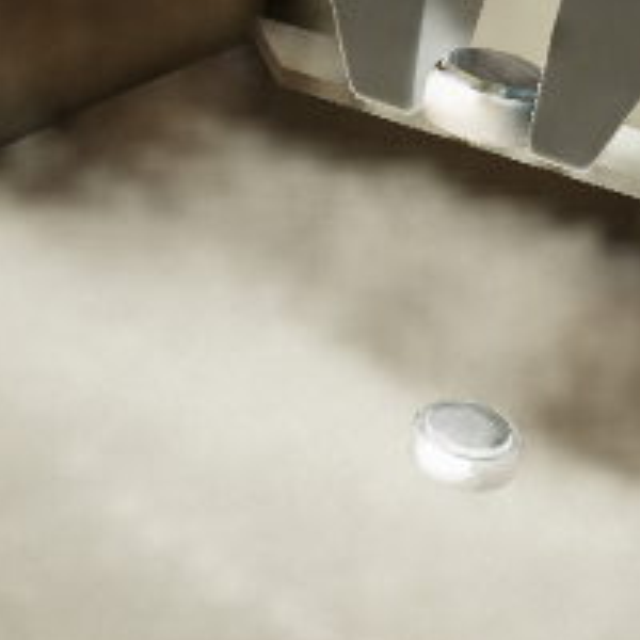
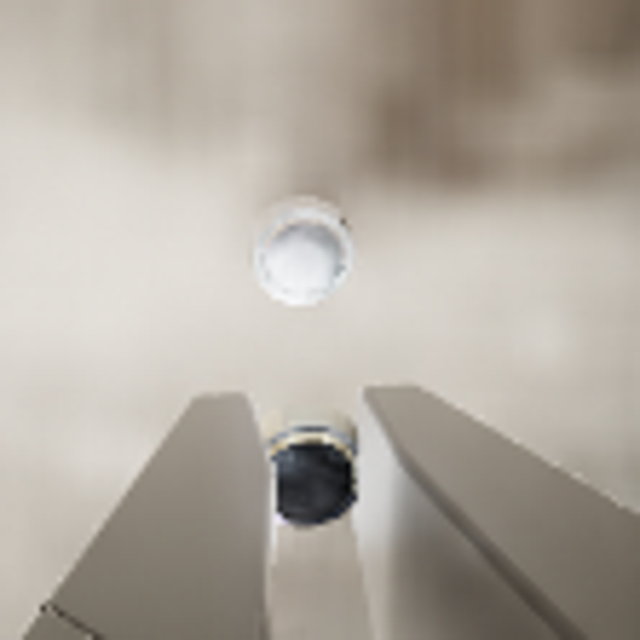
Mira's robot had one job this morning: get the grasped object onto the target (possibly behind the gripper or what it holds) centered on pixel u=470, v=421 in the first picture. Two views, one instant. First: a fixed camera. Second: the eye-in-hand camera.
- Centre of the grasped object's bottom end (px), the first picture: (486, 118)
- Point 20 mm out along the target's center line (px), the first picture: (530, 175)
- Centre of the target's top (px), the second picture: (304, 259)
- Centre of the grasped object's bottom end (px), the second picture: (301, 454)
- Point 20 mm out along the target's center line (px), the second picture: (335, 353)
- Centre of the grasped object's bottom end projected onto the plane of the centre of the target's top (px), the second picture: (270, 323)
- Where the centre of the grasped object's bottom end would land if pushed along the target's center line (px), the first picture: (413, 448)

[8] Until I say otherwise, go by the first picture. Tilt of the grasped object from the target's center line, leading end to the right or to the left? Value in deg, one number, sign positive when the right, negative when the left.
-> -1

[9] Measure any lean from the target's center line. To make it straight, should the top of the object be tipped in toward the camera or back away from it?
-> It should be tipped 4 degrees back away from the camera.

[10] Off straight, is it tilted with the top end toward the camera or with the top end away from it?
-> Top toward

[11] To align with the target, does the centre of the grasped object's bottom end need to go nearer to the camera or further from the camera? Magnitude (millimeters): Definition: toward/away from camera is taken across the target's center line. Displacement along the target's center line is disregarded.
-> Further, 5 mm

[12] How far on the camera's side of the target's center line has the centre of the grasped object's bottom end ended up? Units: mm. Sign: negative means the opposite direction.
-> 5

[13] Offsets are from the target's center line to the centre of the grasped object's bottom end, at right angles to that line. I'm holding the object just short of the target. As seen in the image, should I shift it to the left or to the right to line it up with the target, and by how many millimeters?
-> To the right, 4 mm

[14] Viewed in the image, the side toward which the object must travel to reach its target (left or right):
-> Right

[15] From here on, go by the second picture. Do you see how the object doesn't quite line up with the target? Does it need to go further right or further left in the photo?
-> It needs to go further right.

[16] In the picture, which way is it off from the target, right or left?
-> left
